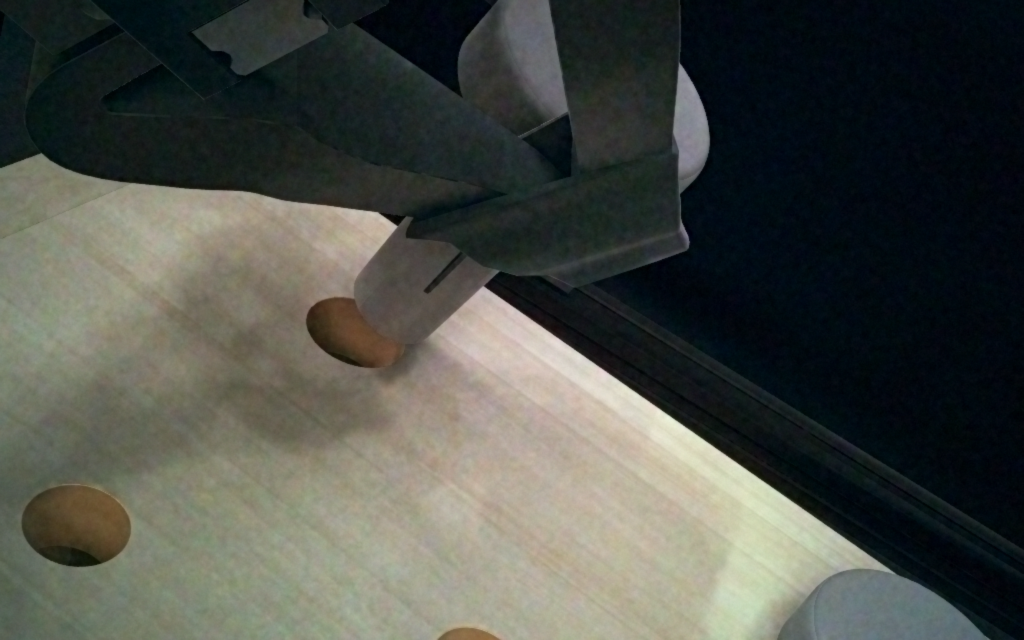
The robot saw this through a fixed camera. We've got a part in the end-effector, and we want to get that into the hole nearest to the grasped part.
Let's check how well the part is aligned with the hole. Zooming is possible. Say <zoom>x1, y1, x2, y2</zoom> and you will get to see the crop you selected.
<zoom>240, 160, 530, 450</zoom>
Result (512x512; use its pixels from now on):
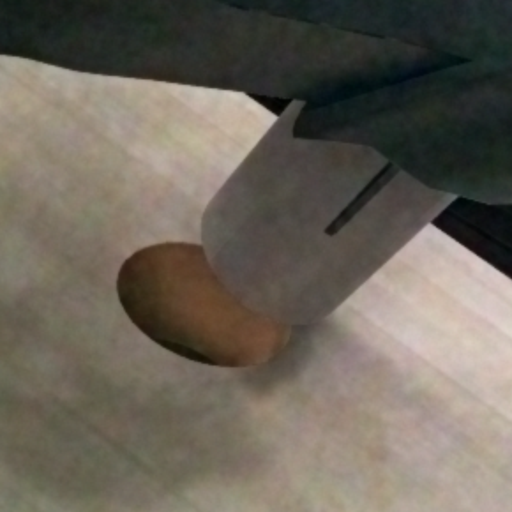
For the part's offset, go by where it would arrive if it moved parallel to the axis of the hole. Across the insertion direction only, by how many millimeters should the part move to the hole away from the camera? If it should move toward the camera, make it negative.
-1.2 mm
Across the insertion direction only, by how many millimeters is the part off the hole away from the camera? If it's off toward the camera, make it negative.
+1.2 mm
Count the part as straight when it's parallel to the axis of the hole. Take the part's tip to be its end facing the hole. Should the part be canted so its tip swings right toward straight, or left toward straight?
Right
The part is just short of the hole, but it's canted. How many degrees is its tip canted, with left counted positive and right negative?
+15°
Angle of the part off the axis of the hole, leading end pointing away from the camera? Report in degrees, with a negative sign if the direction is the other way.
9
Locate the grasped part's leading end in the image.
[271, 256]
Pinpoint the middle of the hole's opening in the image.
[205, 302]
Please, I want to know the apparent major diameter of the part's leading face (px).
166
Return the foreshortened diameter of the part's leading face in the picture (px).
113
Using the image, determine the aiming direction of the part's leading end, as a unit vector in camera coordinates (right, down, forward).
[-0.56, 0.52, 0.64]
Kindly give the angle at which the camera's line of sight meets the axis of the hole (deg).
52
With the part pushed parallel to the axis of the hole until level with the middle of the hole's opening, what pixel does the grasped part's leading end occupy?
[247, 311]
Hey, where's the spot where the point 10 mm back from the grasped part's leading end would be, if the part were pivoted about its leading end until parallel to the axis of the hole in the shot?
[309, 168]
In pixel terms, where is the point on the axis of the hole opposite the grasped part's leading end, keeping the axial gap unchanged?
[228, 246]
